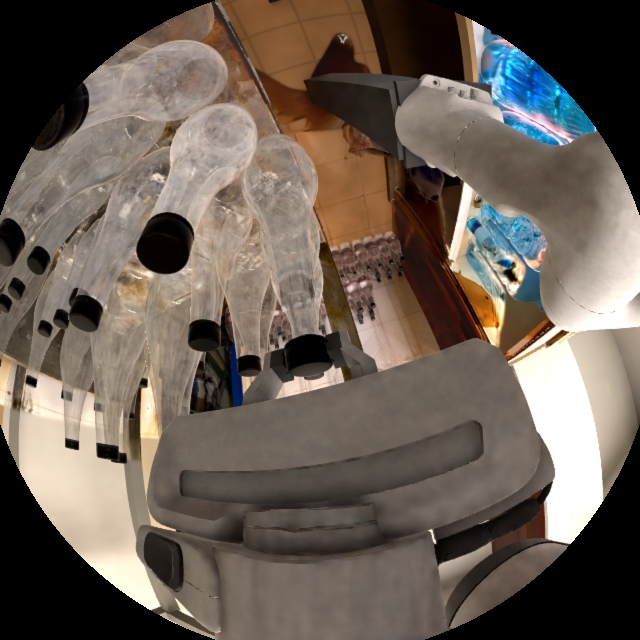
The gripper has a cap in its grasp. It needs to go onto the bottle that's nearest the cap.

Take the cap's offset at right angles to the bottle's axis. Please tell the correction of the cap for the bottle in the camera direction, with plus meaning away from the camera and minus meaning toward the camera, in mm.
-11.9 mm
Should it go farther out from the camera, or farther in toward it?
Farther in toward the camera, 11.9 mm.
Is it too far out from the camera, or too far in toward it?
Too far out from the camera, 11.9 mm.
